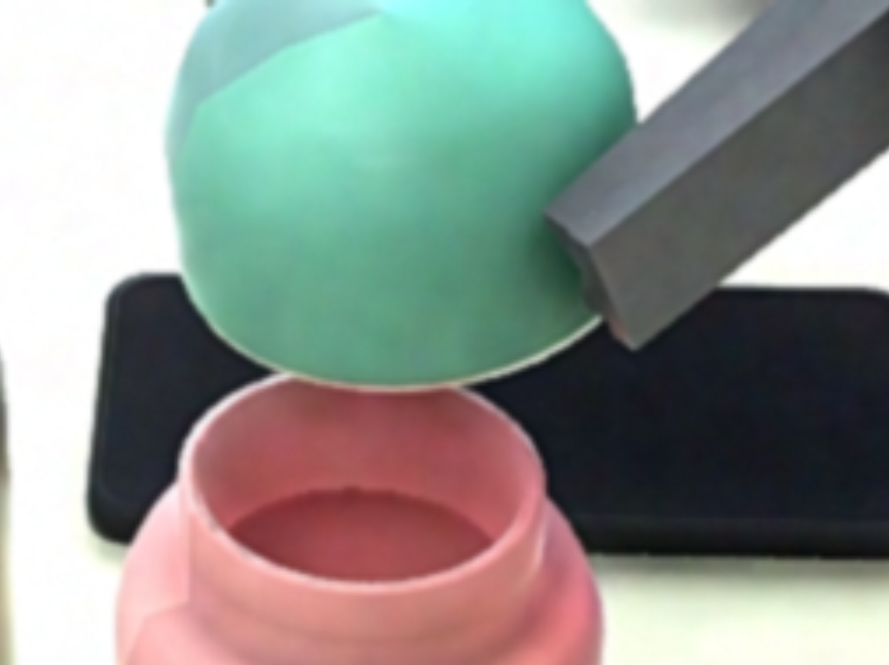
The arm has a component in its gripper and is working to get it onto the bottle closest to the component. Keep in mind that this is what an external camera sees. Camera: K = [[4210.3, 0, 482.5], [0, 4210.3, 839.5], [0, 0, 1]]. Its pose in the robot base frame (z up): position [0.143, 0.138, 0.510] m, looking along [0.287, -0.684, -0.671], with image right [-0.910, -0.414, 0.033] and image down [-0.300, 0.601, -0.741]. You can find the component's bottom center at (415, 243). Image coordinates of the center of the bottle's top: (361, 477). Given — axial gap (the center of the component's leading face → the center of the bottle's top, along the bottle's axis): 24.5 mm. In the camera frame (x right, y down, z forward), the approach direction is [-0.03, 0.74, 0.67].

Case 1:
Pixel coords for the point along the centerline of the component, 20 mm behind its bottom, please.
(399, 132)
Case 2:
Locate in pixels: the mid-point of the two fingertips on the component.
(361, 202)
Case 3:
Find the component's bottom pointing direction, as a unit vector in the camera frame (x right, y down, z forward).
[0.10, 0.71, 0.69]
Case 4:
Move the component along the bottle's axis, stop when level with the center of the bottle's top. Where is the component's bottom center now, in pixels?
(411, 376)
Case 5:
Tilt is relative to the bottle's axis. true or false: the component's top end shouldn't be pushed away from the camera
false
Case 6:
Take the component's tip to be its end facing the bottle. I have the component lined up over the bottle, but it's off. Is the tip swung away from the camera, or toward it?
Away from the camera.
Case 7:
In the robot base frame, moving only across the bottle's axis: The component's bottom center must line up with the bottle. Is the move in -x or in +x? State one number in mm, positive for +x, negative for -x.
-4.2
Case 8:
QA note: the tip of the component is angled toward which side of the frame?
Right
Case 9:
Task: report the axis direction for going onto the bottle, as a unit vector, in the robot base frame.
[0.00, 0.00, -1.00]
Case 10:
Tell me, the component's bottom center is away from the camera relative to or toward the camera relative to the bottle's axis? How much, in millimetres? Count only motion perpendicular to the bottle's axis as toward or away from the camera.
away, 25.9 mm
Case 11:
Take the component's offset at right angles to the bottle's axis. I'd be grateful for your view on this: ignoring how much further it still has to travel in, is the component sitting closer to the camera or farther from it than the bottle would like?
farther
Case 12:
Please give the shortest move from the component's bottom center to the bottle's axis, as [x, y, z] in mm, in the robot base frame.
[-4.2, 26.6, 0.0]
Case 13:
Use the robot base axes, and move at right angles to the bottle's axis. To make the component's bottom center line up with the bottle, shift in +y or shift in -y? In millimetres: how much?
+y, 26.6 mm
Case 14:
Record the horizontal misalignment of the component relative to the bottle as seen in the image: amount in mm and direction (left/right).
7.3 mm right
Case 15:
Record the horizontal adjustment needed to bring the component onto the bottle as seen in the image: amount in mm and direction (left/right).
7.3 mm left
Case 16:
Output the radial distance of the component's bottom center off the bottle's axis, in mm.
26.9 mm
